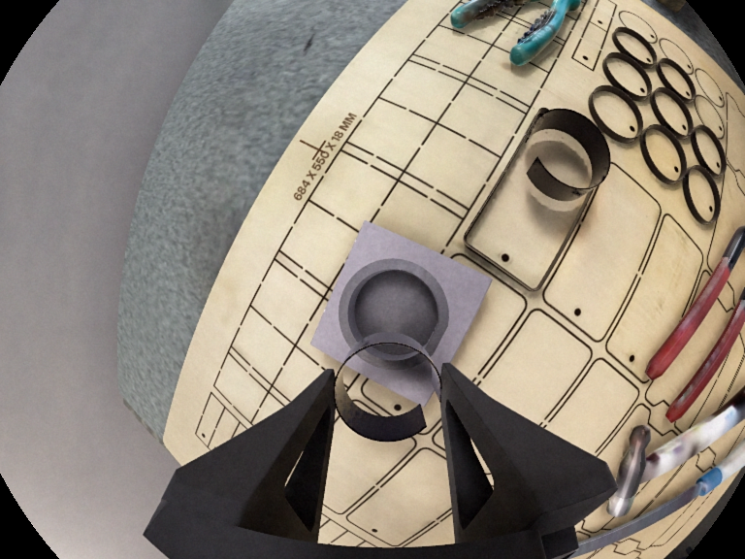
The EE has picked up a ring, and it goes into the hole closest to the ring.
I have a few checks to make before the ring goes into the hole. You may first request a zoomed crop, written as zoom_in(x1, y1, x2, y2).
zoom_in(260, 230, 530, 500)
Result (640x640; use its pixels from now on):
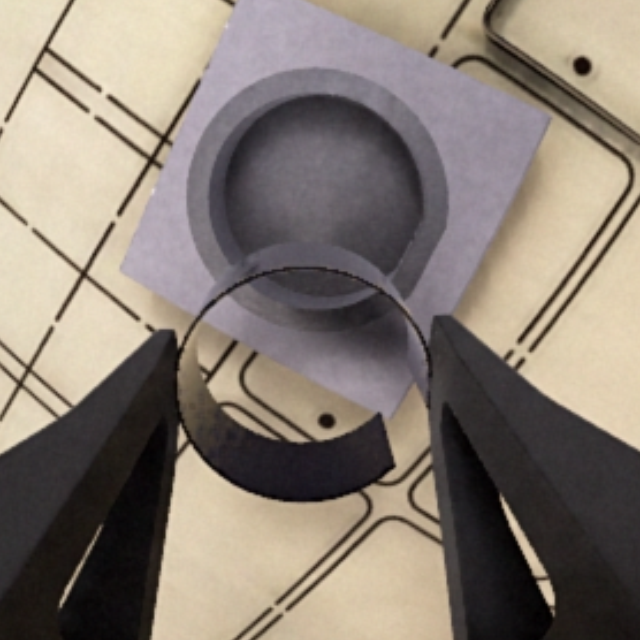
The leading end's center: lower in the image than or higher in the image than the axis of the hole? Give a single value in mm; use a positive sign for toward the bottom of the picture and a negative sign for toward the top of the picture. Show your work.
Leading end at (302, 348), hole at (312, 203)
Gap along the axis ≈ 13.4 mm
Pushed straight in, it lands at (316, 329)
Its miss has a component of 126.1 px toward the bottom of the picture
Scale that way ≈ 4.56 px/mm
Offset = 126.1 / 4.56 = 27.7 mm
Answer: 27.7
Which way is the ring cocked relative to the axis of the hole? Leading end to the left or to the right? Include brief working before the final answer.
Leading end at (302, 348)
20 mm back along its center line: (303, 385)
If it were straight, that would be at (277, 385)
The difference has a component of 25.1 px to the right
At about 5.75 px/mm, that's 25.1 / 5.75 = 4.4 mm
Its tail end leans asin(4.4 / 20) = 13° that way, so its leading end points to the left
Answer: Left
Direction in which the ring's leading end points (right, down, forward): [0.05, 0.01, 1.00]
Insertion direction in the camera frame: [0.26, 0.00, 0.97]
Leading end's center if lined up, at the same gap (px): (298, 211)
